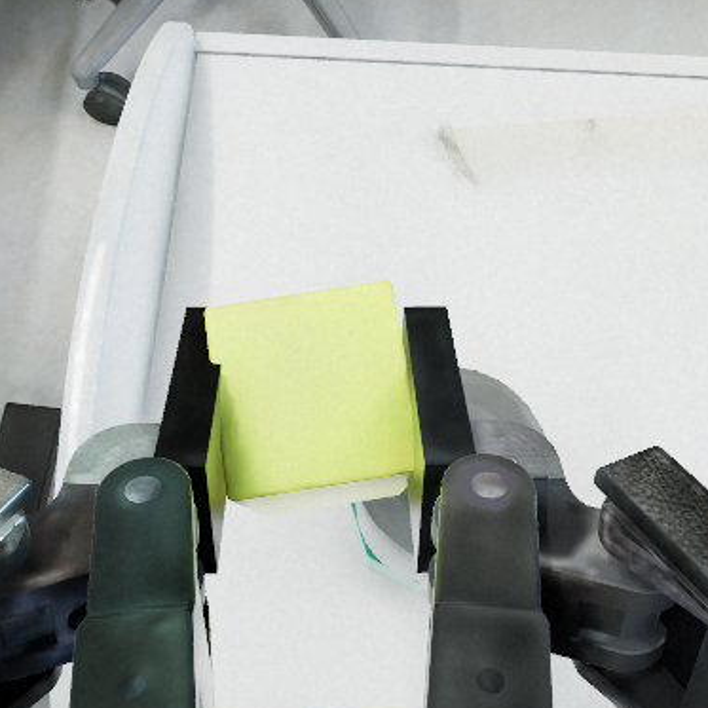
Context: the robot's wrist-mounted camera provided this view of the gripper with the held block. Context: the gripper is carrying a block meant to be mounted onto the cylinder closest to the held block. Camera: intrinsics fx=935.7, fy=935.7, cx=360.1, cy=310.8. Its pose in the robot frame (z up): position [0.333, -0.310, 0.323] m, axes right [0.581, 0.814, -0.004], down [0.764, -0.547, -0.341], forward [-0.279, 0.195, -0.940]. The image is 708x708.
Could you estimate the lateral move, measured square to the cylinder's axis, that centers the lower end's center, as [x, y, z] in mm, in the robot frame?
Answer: [19.9, 19.9, 0.0]
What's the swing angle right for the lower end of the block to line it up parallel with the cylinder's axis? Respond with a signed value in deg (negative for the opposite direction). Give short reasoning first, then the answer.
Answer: Lower end at (322, 435)
50 mm back along its center line: (314, 397)
If it were straight, that would be at (309, 368)
The difference has a component of 5.7 px right
At about 6.28 px/mm, that's 5.7 / 6.28 = 0.9 mm
Its rear end leans asin(0.9 / 50) = 1° that way, so its lower end points left
Final answer: 1
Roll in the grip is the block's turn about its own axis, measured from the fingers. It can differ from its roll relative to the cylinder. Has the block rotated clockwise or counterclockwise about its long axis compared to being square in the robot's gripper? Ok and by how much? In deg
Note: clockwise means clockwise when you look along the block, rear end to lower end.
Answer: Counterclockwise, 8°
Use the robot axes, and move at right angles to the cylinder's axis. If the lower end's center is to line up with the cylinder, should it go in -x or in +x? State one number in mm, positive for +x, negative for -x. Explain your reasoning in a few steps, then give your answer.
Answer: Move right ≈ 27.7 mm, along [0.58, 0.81, 0.00]
Move down in the image ≈ 4.7 mm, along [0.81, -0.58, 0.00]
x: 27.7 × 0.58 + 4.7 × 0.81 = 19.9 mm
Final answer: 19.9
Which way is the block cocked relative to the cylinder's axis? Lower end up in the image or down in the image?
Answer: Up
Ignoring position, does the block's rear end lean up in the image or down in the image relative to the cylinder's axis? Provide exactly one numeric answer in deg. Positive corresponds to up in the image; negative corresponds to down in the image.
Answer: -5
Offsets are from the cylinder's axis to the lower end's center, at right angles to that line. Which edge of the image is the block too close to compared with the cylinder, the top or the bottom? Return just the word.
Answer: top
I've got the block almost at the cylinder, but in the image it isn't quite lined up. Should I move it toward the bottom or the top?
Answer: bottom
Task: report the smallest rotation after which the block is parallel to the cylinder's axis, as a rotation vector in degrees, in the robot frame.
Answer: [-2, -5, 0]
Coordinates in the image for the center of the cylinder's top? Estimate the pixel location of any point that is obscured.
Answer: (451, 465)
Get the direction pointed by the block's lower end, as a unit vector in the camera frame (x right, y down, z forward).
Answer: [-0.01, 0.25, 0.97]
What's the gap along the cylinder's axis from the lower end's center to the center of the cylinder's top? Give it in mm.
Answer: Unclear when looking along the axis: roughly 0 to 20 mm. A look from the side would settle it.
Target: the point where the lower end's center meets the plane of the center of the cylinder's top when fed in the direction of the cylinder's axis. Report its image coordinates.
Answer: (324, 444)
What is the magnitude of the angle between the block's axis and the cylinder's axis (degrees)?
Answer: 6°
